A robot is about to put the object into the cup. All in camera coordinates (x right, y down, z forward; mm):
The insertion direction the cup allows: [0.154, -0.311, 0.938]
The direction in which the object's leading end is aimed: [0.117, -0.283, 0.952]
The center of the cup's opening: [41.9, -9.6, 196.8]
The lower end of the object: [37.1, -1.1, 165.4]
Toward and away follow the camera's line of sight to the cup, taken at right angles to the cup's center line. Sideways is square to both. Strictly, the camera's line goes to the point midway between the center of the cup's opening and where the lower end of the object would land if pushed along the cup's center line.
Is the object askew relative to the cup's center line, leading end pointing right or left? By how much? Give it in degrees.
Left, 2.5°
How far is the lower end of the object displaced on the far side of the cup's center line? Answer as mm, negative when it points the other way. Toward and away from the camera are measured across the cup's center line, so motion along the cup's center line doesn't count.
-1.8
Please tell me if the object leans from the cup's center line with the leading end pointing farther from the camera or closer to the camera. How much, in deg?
Farther, 1.2°
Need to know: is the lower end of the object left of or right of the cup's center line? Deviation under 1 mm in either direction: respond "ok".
ok
